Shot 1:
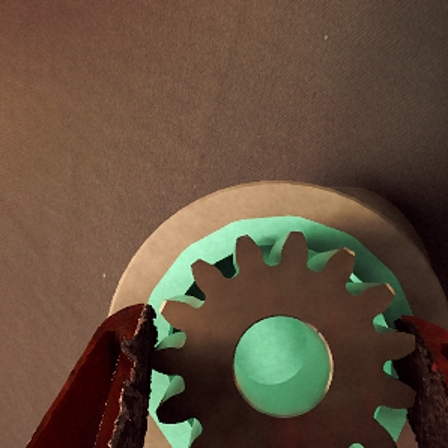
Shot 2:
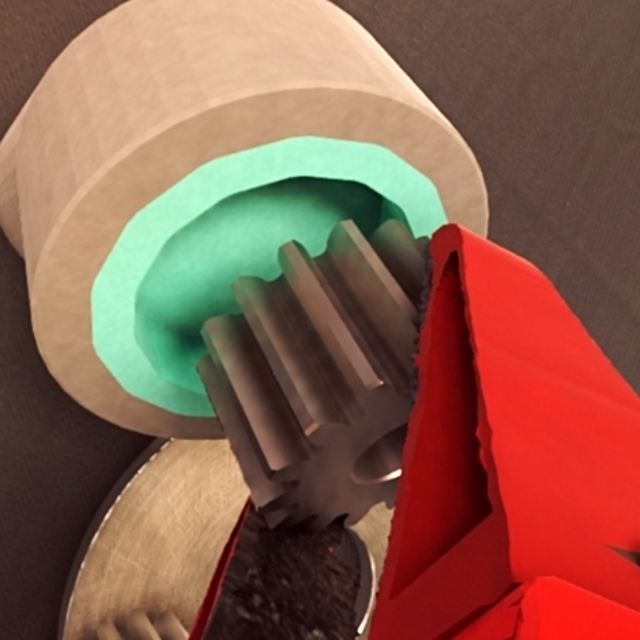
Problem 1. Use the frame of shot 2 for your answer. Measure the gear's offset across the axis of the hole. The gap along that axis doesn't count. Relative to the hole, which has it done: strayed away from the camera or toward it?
away
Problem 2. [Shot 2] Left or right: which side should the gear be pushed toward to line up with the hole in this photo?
left
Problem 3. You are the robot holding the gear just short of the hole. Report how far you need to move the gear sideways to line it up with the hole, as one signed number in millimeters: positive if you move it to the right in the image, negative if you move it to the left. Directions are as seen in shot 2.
-4 mm
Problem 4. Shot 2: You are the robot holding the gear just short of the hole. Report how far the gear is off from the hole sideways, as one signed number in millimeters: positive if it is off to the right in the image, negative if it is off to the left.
+4 mm
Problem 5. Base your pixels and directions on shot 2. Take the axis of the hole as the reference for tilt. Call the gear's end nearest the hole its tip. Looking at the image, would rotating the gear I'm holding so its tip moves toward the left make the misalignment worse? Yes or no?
Yes
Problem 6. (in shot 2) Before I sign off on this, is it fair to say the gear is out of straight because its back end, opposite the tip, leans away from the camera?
Yes
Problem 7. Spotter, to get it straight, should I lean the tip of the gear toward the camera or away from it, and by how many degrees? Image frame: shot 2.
Away from the camera, 4°
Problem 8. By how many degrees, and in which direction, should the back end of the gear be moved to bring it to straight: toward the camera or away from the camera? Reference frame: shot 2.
4°, toward the camera
